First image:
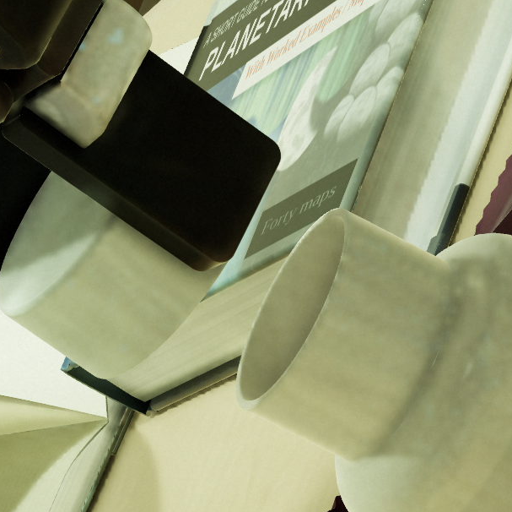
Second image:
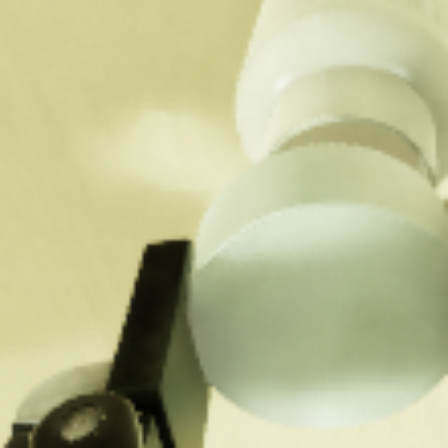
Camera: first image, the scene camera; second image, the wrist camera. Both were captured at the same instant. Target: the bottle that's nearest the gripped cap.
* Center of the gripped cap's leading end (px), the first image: [179, 255]
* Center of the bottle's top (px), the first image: [290, 307]
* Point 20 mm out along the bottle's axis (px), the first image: [176, 249]
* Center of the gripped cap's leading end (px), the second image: [328, 257]
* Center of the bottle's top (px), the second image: [347, 192]
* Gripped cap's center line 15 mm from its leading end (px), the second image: [331, 312]
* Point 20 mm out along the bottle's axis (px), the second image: [340, 262]
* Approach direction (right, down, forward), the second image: [-0.03, -0.56, 0.83]
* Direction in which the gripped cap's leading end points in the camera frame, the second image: [-0.14, -0.47, 0.87]
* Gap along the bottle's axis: 18.7 mm
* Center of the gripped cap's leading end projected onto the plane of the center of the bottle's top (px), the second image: [336, 192]
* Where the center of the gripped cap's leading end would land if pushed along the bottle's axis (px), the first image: [285, 309]
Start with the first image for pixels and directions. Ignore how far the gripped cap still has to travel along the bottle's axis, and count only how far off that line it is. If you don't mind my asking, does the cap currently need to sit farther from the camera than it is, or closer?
closer
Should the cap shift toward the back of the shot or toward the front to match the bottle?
Toward the front
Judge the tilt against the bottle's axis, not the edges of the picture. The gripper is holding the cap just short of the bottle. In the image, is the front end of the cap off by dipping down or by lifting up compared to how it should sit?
down
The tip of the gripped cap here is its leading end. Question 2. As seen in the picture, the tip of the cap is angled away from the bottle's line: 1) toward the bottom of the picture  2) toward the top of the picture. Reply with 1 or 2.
1
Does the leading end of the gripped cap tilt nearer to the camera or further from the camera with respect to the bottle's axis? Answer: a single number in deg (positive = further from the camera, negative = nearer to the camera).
4
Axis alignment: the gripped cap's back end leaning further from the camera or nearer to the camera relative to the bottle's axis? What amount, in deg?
Nearer, 4 degrees
